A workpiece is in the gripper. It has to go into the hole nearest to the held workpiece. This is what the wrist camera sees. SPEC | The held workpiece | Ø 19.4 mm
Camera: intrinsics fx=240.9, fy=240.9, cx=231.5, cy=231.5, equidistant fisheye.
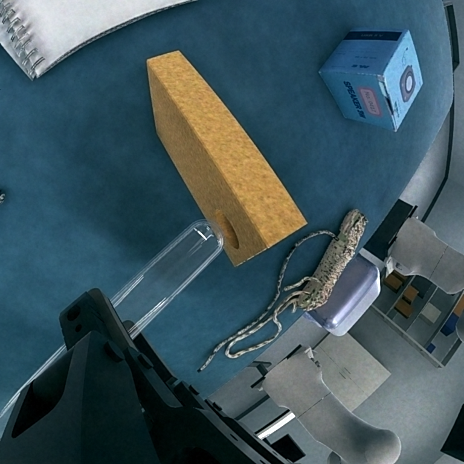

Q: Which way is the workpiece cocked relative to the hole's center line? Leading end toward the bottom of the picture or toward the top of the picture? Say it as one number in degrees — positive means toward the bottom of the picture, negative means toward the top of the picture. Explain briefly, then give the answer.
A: Leading end at (218, 227)
50 mm back along its center line: (141, 299)
If it were straight, that would be at (128, 276)
The difference has a component of 25.2 px toward the bottom of the picture
At about 2.23 px/mm, that's 25.2 / 2.23 = 11.3 mm
Its tail end leans asin(11.3 / 50) = 13° that way, so its leading end points toward the top of the picture
Final answer: -13
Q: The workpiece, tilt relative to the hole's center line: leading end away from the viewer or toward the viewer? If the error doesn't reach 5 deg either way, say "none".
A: away
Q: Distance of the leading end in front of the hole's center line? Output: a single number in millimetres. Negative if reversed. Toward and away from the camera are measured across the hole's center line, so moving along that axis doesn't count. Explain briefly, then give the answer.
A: Leading end at (218, 227), hole at (226, 229)
Gap along the axis ≈ 2.0 mm
Pushed straight in, it lands at (221, 225)
Its miss has a component of 2.6 px away from the viewer
Scale that way ≈ 0.51 px/mm
Offset = 2.6 / 0.51 = 5.1 mm
Final answer: -5.1
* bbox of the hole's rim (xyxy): [215, 209, 239, 249]
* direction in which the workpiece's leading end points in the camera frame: [0.63, -0.62, 0.47]
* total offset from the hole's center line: 6.0 mm
